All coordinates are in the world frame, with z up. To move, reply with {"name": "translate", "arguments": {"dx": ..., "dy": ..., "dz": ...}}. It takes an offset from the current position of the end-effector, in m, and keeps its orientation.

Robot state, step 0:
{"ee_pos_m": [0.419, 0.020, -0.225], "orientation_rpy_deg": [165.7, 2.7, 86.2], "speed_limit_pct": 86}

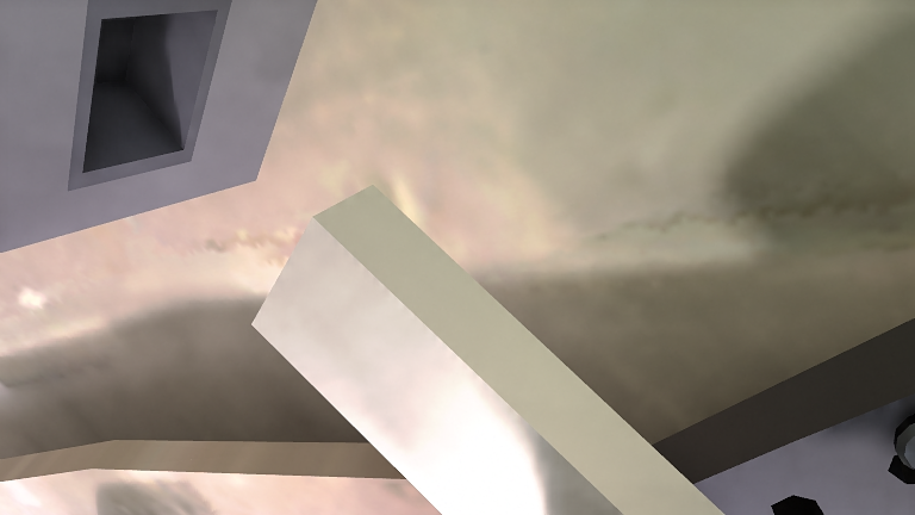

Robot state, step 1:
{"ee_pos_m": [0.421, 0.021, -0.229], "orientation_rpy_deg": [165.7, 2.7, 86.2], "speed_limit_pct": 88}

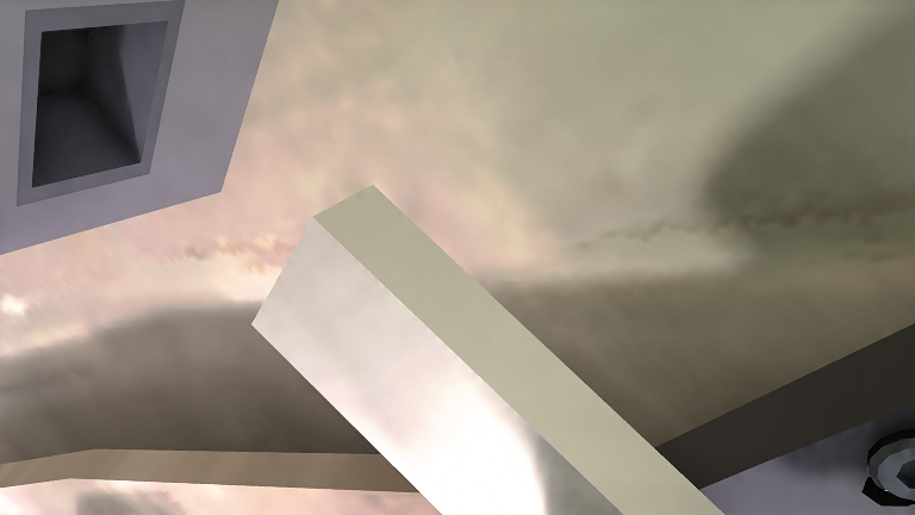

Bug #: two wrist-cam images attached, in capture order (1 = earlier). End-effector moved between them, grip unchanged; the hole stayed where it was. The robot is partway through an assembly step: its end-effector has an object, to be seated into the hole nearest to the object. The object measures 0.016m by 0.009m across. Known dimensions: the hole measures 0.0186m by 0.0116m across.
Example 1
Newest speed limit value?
88%
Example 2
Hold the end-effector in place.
{"name": "translate", "arguments": {"dx": 0.000, "dy": 0.000, "dz": 0.000}}
